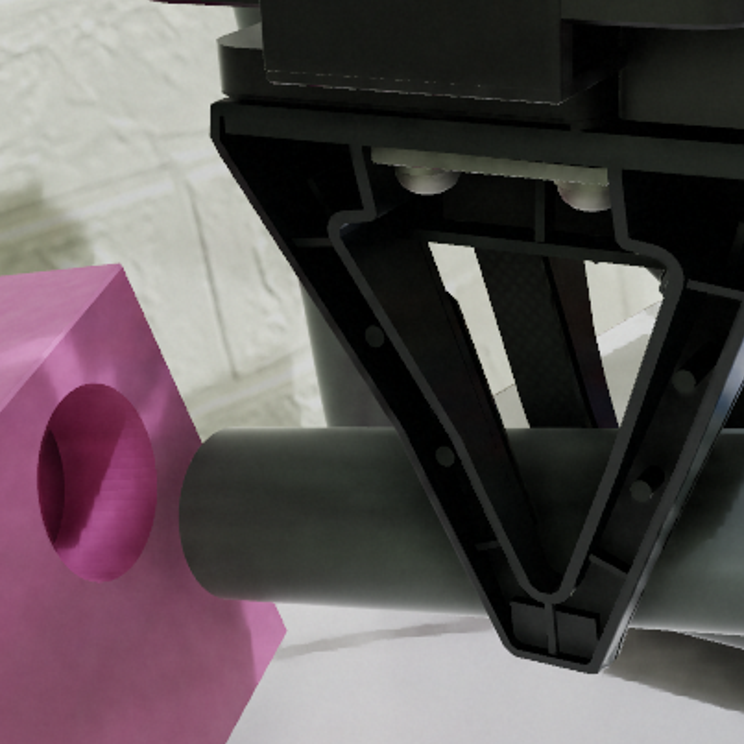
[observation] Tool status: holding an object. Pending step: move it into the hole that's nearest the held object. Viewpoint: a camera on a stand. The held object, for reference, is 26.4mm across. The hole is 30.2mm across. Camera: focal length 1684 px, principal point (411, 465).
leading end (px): (231, 513)
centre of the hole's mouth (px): (100, 482)
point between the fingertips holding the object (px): (607, 594)
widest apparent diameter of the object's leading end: 172 px
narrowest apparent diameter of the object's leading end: 104 px
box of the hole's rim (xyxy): [37, 383, 157, 582]
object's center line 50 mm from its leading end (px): (522, 523)
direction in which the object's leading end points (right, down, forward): [-0.86, -0.01, 0.52]
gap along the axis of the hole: 16.4 mm
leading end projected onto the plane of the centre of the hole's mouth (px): (142, 516)
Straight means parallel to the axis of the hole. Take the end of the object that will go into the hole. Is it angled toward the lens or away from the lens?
Away from the lens
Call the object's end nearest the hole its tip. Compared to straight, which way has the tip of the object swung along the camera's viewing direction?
Away from the camera
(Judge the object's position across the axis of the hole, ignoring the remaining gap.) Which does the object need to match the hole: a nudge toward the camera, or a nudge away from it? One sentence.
It needs a nudge toward the camera.
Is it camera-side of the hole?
No.
